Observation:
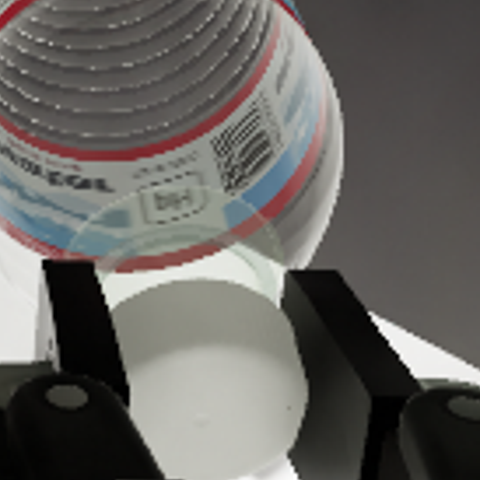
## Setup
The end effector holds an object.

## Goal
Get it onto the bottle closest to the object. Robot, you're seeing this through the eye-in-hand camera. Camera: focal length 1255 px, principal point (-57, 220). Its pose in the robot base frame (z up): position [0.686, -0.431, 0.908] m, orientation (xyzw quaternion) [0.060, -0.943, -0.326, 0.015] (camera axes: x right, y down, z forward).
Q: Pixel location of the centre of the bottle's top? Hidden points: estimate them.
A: (177, 309)

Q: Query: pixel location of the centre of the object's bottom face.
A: (188, 358)

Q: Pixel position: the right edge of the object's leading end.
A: (294, 339)

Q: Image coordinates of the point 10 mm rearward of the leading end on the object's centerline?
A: (199, 413)

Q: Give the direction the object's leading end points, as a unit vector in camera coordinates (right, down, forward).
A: [0.01, -0.61, 0.79]

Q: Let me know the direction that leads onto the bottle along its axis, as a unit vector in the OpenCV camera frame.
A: [0.01, -0.62, 0.79]

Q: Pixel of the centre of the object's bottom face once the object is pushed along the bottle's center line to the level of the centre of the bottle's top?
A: (174, 291)

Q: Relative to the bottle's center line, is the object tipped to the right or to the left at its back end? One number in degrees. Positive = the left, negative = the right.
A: 0

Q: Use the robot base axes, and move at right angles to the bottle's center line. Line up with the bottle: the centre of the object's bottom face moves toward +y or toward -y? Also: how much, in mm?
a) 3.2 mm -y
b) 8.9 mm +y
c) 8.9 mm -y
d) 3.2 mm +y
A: d

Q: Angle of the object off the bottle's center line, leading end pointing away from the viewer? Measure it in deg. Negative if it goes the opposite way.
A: 0

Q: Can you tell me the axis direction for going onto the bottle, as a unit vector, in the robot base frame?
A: [0.00, 0.00, -1.00]

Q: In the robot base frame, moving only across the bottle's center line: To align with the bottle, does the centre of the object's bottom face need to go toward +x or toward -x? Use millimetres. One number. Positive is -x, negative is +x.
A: 1.2

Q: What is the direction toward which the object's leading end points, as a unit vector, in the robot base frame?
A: [0.00, 0.01, -1.00]

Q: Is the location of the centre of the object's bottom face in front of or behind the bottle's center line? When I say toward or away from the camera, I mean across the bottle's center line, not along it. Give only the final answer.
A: in front

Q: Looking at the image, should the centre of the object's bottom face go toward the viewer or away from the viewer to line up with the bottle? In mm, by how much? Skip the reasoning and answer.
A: away, 3.5 mm
